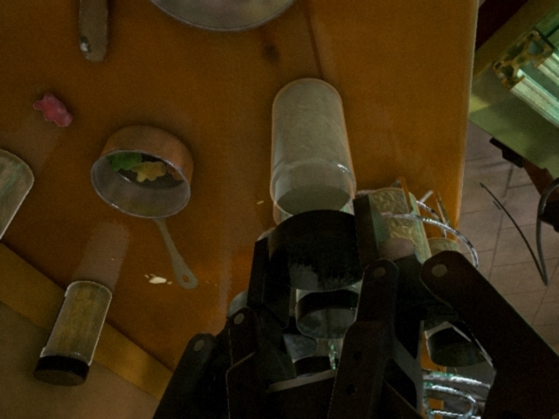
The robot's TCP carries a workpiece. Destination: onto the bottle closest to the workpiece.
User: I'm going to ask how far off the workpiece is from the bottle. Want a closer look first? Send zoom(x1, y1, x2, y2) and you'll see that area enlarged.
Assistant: zoom(170, 90, 380, 300)
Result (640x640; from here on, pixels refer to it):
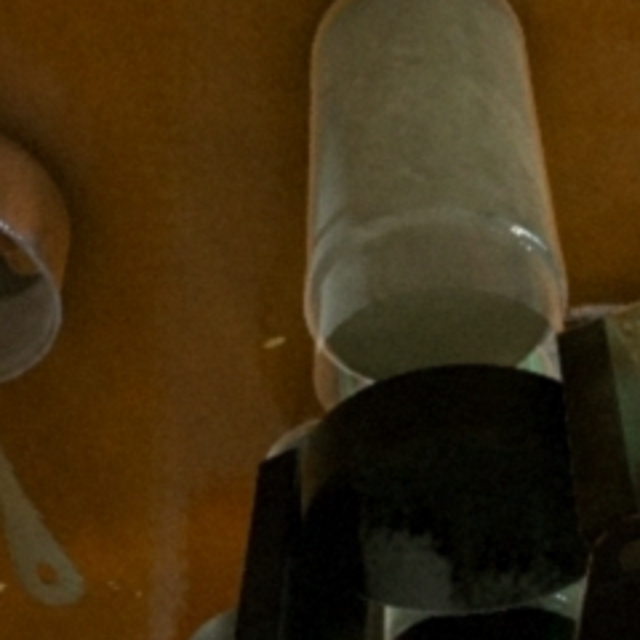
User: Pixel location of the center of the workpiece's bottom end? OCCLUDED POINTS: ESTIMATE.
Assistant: (457, 464)
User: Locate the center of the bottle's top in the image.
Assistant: (436, 318)
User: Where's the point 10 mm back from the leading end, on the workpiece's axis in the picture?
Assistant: (462, 521)
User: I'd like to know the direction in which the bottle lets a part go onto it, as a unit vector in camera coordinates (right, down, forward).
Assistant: [0.01, -0.75, 0.66]
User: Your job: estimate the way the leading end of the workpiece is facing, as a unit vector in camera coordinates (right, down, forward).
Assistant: [-0.01, -0.75, 0.66]
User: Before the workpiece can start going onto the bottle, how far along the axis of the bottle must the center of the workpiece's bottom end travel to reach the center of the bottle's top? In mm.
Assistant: 32.3 mm
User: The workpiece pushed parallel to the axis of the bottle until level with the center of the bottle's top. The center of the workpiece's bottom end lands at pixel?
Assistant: (444, 305)
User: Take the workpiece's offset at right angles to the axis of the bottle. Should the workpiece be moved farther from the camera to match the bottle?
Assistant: Yes
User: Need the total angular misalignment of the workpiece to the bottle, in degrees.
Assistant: 1 degree
